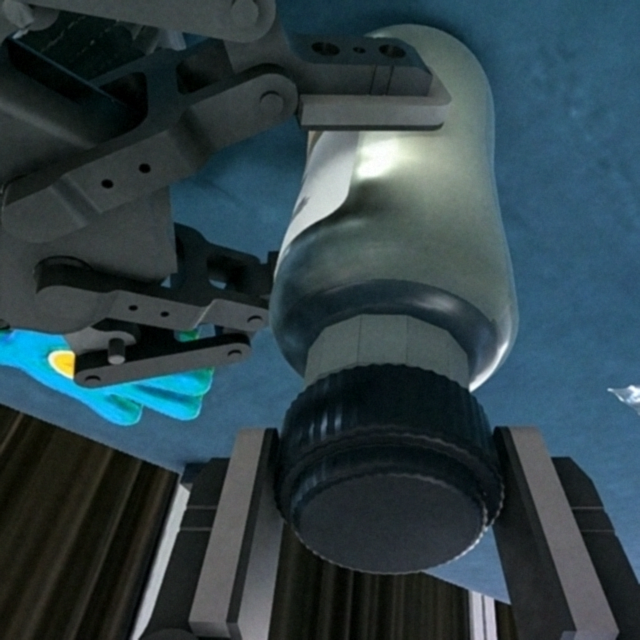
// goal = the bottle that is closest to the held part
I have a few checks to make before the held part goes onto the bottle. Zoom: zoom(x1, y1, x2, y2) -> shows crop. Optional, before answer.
zoom(280, 280, 580, 580)
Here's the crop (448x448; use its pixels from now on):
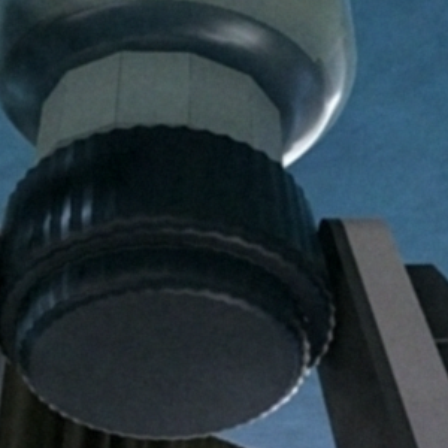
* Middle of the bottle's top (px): x=156, y=194
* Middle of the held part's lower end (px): x=154, y=234
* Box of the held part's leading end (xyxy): [1, 120, 311, 325]
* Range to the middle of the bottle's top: 11.5 cm
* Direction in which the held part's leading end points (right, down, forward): [0.05, -0.61, 0.79]
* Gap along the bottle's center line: 7.2 mm
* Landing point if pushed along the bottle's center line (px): x=156, y=189
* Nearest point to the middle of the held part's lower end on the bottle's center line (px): x=154, y=240
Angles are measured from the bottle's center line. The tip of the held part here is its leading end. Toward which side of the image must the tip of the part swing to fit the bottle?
Right
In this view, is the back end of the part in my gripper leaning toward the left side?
No
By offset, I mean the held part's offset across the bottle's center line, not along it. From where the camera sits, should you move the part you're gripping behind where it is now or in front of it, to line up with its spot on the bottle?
Behind
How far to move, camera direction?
1.6 mm away from the camera.
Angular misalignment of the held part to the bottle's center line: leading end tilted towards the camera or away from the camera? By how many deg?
Away, 12.3°
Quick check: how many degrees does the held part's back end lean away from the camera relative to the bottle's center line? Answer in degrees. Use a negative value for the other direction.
-12.3
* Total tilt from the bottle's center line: 13.2°
